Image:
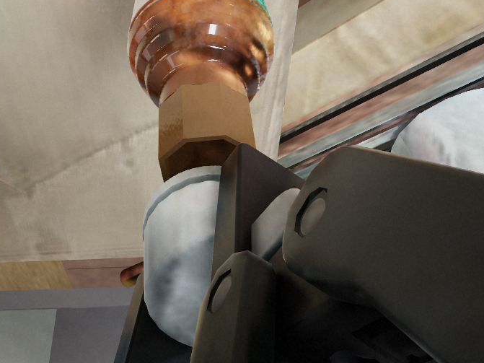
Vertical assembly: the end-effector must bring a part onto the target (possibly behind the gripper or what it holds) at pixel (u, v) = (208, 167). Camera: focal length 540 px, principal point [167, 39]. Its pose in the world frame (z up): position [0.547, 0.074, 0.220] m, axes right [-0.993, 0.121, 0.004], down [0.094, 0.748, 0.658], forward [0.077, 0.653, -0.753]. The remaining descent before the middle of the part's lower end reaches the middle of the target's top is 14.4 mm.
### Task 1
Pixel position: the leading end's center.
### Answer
[212, 223]
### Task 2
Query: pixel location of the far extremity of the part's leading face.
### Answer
[216, 276]
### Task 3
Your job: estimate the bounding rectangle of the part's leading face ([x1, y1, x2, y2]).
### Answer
[143, 165, 280, 276]
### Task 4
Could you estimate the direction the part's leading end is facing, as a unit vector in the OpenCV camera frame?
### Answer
[0.00, -0.36, 0.93]
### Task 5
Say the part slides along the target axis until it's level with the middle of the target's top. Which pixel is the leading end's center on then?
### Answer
[207, 167]
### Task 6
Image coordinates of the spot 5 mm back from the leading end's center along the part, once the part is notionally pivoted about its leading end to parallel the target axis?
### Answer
[213, 245]
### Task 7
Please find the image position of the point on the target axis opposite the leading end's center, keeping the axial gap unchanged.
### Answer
[212, 223]
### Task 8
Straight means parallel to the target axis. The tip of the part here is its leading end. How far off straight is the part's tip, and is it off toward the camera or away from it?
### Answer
20°, away from the camera
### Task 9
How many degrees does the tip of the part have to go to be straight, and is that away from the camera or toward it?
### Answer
20°, toward the camera
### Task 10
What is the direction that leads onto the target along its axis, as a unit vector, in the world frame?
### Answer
[0.00, 0.00, -1.00]
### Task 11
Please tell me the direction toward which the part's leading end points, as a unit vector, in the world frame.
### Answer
[0.04, 0.34, -0.94]
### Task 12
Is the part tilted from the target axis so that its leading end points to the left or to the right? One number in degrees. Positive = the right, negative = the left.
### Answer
-2
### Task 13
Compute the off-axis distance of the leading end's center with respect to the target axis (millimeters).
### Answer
0
